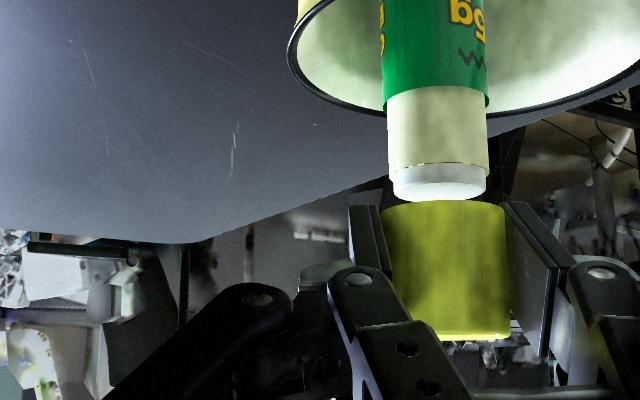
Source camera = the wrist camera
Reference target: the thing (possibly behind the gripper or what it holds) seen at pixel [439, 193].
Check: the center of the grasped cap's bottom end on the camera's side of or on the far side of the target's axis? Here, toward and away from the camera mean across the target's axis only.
Camera's side
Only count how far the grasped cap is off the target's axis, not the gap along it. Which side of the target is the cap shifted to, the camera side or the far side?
The camera side, 17.2 mm.
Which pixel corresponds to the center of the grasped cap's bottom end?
(440, 214)
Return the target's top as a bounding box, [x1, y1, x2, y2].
[394, 182, 486, 203]
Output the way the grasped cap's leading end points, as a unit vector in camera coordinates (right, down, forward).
[0.00, -0.97, 0.24]
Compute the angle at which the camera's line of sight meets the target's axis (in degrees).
76.4 degrees
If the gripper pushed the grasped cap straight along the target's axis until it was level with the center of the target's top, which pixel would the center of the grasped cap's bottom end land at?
(438, 177)
